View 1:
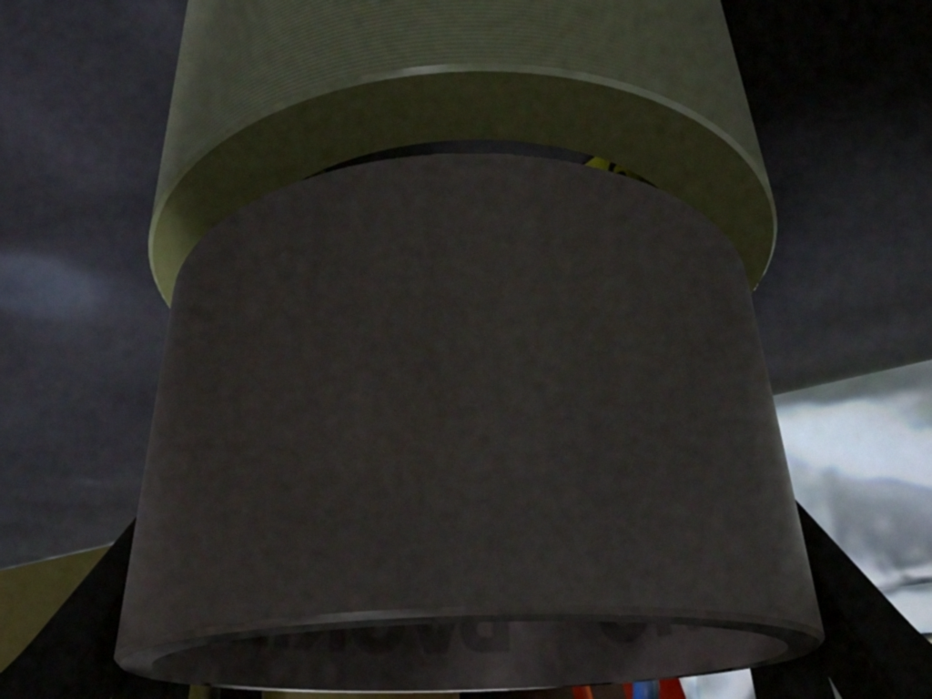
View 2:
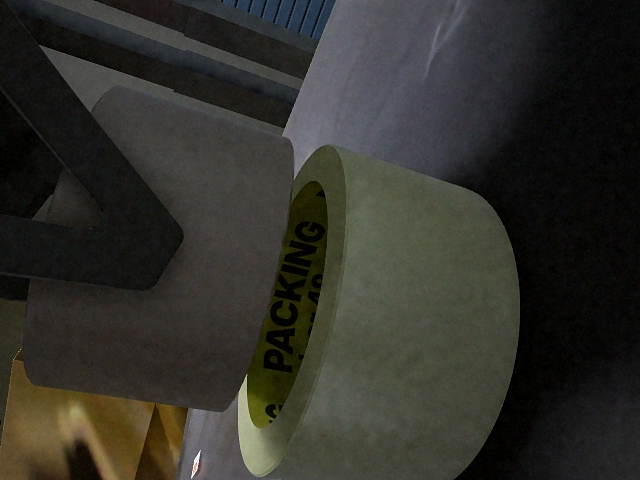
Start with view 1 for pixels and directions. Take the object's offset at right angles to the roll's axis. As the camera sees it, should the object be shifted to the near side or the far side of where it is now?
the far side

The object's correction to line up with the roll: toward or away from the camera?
Away

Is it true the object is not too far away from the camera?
Yes

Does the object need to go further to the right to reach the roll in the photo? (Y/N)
Y
